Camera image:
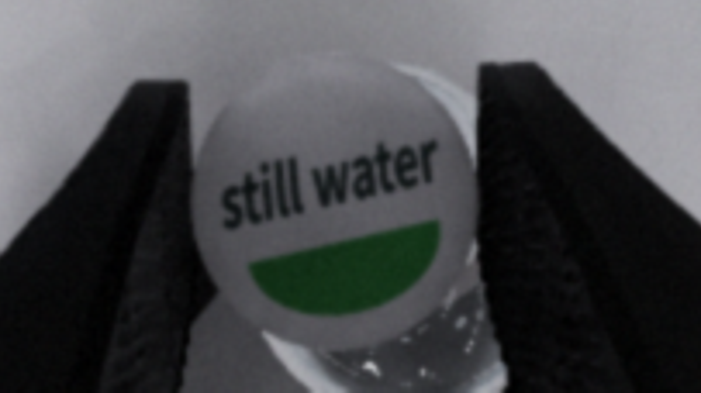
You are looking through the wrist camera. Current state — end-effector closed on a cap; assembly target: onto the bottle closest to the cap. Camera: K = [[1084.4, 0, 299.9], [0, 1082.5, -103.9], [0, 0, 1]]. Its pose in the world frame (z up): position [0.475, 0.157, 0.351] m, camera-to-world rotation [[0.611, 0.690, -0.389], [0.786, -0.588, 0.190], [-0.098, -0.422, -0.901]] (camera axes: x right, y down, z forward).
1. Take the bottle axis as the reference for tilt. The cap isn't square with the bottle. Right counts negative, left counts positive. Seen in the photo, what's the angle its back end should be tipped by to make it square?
5°

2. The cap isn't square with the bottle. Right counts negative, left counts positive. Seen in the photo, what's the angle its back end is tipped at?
-5°

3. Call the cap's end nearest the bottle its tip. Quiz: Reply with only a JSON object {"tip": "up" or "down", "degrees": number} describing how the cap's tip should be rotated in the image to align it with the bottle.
{"tip": "down", "degrees": 16}

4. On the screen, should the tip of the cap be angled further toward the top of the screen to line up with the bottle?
No

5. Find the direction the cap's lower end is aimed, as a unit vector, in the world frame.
[-0.27, 0.09, -0.96]

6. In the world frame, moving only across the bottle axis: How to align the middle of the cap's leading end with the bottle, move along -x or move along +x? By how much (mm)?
+x, 1.0 mm

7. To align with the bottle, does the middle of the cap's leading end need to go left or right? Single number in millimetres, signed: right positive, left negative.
+6.9

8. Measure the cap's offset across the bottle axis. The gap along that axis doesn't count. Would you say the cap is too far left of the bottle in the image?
Yes

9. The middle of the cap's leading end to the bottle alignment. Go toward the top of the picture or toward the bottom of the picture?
up

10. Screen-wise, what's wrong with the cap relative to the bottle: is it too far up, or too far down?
It's too far down on the screen.

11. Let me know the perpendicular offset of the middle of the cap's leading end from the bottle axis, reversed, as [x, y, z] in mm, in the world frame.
[1.0, 7.9, 0.0]
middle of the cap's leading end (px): (331, 188)
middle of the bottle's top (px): (391, 161)
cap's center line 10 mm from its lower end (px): (334, 198)
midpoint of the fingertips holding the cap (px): (332, 151)
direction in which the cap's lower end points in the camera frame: [0.00, 0.16, 0.99]
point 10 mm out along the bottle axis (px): (389, 144)
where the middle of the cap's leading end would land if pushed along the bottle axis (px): (335, 196)
